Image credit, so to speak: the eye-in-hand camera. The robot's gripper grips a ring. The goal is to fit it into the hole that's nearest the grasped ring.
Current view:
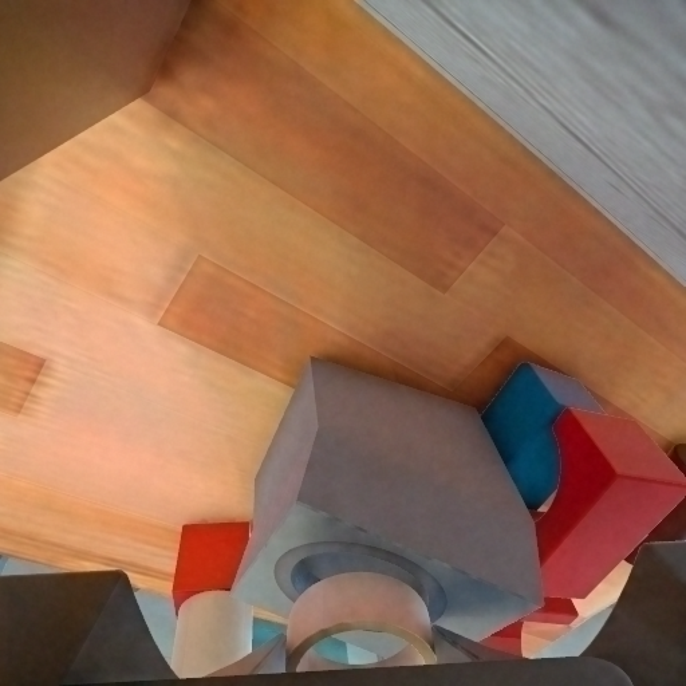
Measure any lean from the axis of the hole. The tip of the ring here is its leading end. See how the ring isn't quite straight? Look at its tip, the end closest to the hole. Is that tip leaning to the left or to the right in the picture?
Left
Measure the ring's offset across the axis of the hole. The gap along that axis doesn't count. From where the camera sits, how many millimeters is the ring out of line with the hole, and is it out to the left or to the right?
1.6 mm, to the right
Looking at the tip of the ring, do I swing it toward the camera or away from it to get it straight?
Toward
